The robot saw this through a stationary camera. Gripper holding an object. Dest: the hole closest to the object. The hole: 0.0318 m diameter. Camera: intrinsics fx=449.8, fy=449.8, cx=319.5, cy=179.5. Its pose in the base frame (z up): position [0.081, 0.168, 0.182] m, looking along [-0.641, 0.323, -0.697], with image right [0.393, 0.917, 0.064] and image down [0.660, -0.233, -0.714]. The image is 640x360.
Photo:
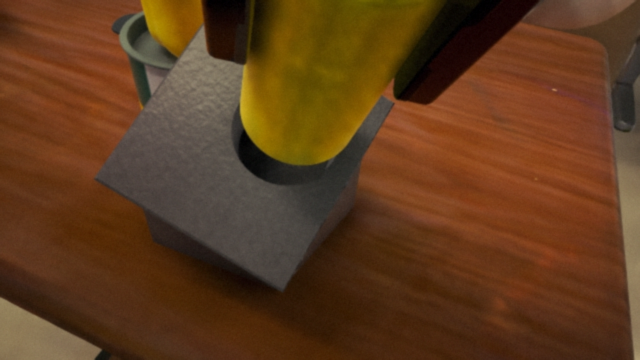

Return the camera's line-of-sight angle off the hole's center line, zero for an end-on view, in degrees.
14°
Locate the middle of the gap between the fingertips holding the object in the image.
(328, 37)
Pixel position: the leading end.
(299, 110)
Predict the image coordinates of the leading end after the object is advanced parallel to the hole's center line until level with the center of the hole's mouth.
(295, 128)
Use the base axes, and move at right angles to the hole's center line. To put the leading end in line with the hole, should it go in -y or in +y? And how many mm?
-y, 3 mm
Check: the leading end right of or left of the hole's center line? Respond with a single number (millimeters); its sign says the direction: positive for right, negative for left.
+2
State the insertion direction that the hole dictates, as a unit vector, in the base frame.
[-0.59, 0.19, -0.78]
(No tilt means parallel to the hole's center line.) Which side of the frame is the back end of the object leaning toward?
Right
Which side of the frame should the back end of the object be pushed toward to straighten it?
Left
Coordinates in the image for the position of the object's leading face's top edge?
(297, 59)
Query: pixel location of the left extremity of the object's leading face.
(239, 105)
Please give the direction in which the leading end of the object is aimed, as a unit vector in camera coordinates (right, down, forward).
[-0.21, 0.31, 0.93]
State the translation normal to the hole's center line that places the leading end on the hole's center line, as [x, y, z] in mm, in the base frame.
[-0.1, -2.6, -0.5]
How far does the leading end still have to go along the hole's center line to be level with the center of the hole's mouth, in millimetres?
Unclear from nearly end-on: roughly 16 to 30 mm. A look from the side would help.
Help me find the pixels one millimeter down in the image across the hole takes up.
3.4
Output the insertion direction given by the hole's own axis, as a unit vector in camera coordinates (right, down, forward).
[-0.11, 0.13, 0.99]
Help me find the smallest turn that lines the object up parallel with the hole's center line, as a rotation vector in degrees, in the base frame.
[8, 8, -4]
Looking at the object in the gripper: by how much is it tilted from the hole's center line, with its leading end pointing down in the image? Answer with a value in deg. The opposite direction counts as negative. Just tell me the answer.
+11
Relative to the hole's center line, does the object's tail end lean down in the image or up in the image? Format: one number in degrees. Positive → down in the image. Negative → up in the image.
-11
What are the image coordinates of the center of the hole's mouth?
(287, 130)
